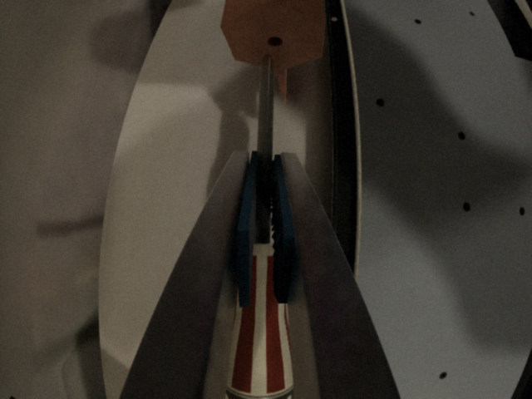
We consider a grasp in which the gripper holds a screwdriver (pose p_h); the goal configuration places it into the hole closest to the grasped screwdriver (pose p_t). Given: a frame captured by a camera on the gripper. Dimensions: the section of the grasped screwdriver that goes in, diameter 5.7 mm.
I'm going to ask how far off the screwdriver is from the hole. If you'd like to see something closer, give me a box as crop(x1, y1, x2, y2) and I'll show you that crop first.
crop(200, 10, 310, 120)
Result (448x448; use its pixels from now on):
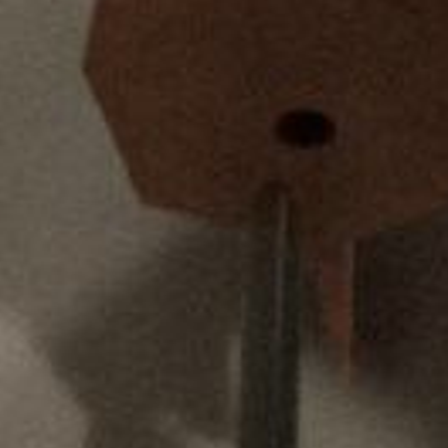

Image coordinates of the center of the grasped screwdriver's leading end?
[276, 161]

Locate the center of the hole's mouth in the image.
[305, 129]

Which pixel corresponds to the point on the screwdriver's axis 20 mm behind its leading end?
[269, 317]

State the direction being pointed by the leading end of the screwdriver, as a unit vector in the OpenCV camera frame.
[0.03, -0.99, 0.10]

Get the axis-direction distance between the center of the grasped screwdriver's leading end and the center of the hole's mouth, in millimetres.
3.2 mm

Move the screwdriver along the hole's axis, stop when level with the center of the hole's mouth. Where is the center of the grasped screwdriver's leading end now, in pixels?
[277, 139]

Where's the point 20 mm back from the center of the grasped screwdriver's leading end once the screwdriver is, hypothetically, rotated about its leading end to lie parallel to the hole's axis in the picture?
[268, 318]

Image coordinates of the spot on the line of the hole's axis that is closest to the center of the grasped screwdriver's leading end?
[304, 151]

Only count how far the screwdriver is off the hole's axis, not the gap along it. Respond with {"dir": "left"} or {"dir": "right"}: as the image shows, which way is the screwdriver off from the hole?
{"dir": "left"}

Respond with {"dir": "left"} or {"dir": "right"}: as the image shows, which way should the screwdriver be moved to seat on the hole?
{"dir": "right"}

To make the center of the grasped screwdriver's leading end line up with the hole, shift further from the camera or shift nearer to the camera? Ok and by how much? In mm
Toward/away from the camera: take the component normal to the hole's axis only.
nearer, 1.9 mm

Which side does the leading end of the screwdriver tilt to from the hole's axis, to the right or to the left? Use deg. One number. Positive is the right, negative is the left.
0
